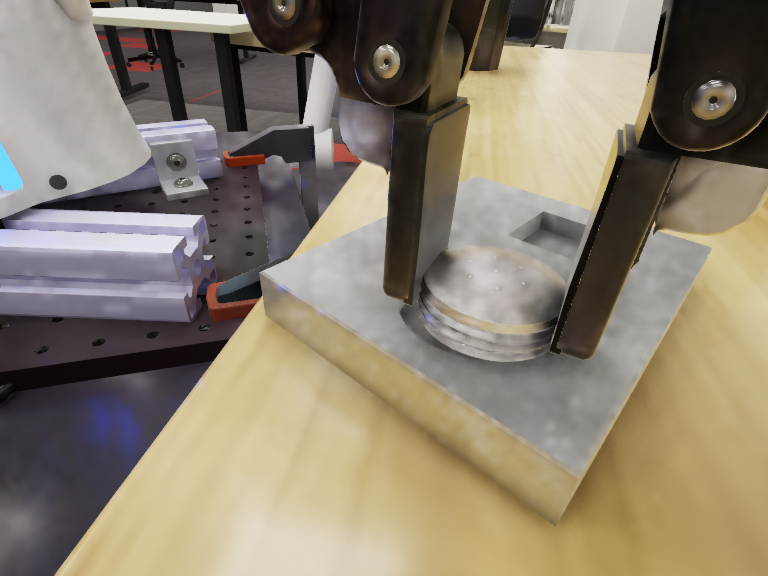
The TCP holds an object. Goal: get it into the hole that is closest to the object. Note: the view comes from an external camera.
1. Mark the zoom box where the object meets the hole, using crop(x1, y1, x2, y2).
crop(320, 170, 660, 510)
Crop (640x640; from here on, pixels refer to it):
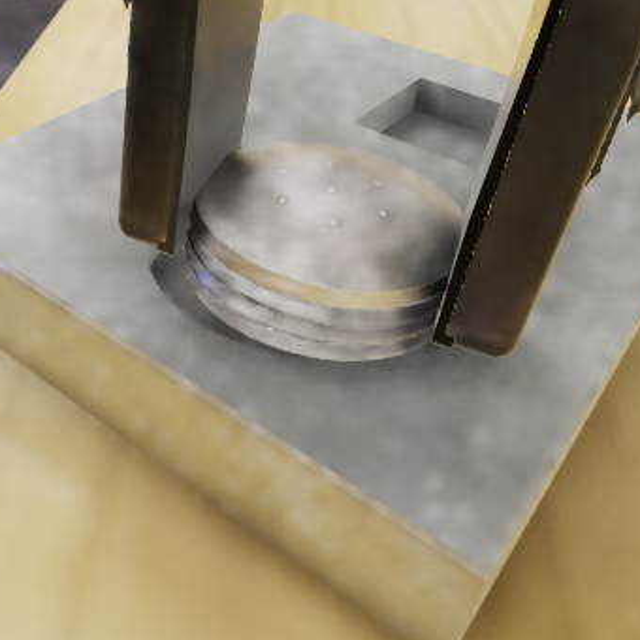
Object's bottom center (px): (314, 268)
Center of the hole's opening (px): (290, 256)
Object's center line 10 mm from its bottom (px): (331, 194)
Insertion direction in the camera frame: [-0.03, 0.83, 0.56]
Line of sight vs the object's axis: 55 deg
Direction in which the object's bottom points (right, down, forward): [-0.05, 0.83, 0.56]
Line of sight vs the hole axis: 55 deg
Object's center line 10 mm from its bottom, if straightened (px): (330, 195)
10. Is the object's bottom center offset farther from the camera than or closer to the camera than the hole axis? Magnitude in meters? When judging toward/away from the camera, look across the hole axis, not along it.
0.0071 m closer
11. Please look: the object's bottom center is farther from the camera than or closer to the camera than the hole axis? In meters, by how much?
0.0071 m closer
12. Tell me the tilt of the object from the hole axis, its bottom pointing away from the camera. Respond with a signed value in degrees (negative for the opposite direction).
-1
